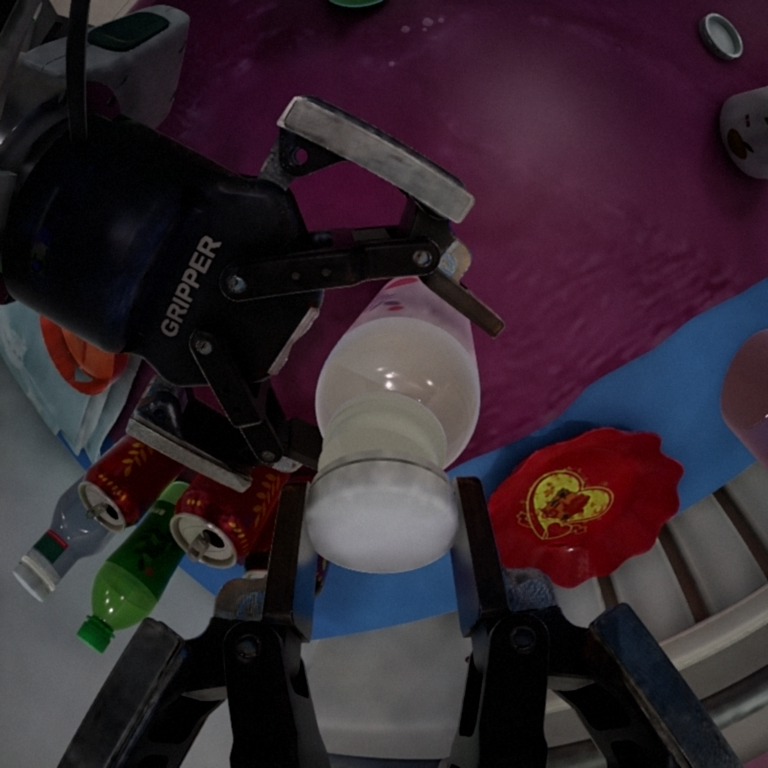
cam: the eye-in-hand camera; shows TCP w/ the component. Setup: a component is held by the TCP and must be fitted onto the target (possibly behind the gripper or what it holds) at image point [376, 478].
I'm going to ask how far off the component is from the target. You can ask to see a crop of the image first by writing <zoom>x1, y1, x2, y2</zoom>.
<zoom>210, 350, 490, 630</zoom>
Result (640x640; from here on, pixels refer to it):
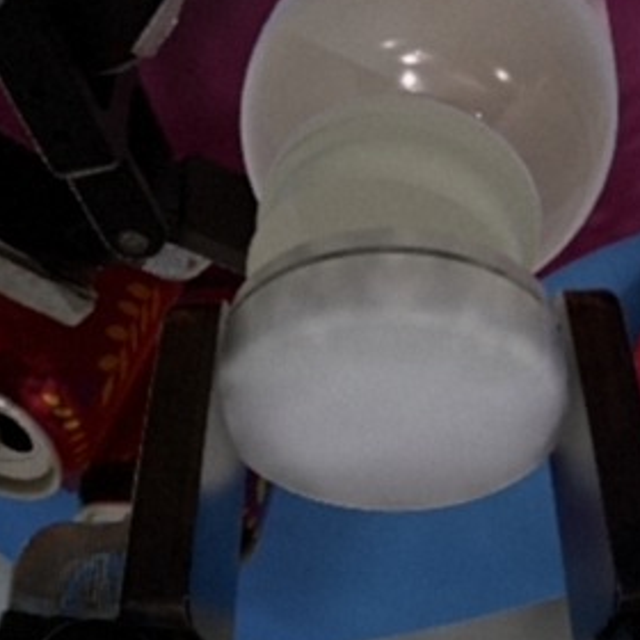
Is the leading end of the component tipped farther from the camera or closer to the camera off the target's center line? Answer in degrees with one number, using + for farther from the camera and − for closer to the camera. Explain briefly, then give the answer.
If it were straight, the component would be seen about 44° from end-on
It's seen about 50° from end-on
Its rear end leans 50 - 44 = 6° farther from the camera, so its leading end points closer to the camera
=> -6
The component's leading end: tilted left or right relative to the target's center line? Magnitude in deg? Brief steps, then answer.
Leading end at (392, 348)
10 mm back along its center line: (391, 417)
If it were straight, that would be at (379, 409)
The difference has a component of 14.2 px right
At about 9.18 px/mm, that's 14.2 / 9.18 = 1.5 mm
Its rear end leans asin(1.5 / 10) = 9° that way, so its leading end points left
=> left, 9 degrees
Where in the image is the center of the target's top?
(380, 294)
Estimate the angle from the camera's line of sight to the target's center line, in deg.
41 degrees
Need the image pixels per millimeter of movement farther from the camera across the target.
5.9
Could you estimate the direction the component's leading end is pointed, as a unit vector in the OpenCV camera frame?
[0.01, -0.54, 0.84]
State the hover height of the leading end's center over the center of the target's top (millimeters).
9.8 mm
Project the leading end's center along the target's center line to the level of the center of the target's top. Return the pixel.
(404, 296)
